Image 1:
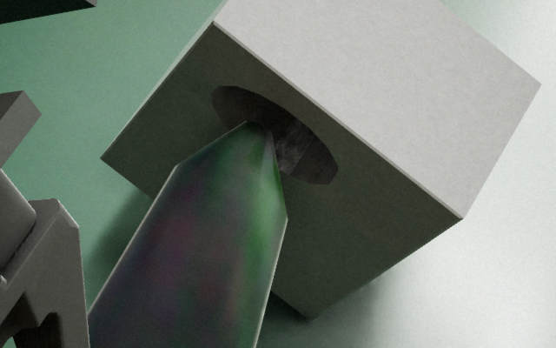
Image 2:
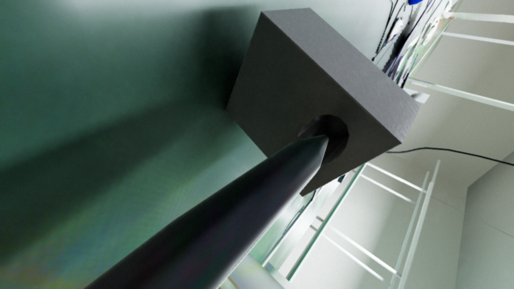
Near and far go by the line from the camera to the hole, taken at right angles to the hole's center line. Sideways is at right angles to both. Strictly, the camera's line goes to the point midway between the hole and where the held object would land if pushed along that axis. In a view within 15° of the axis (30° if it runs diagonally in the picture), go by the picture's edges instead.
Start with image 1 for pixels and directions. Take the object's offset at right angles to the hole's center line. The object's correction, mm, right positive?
4.5 mm

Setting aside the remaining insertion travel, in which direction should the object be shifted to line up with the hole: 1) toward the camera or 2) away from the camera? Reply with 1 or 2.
2

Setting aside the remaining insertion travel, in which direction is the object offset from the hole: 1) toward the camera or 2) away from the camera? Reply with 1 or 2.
1

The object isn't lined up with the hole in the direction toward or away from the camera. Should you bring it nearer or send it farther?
Farther

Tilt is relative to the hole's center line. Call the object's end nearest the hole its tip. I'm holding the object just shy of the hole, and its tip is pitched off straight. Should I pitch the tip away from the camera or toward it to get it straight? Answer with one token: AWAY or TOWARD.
AWAY

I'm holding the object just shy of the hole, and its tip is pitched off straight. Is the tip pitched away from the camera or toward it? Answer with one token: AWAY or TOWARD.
TOWARD

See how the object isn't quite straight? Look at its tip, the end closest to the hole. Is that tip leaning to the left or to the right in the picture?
Left

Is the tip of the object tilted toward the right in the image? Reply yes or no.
no

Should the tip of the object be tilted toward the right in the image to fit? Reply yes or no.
yes
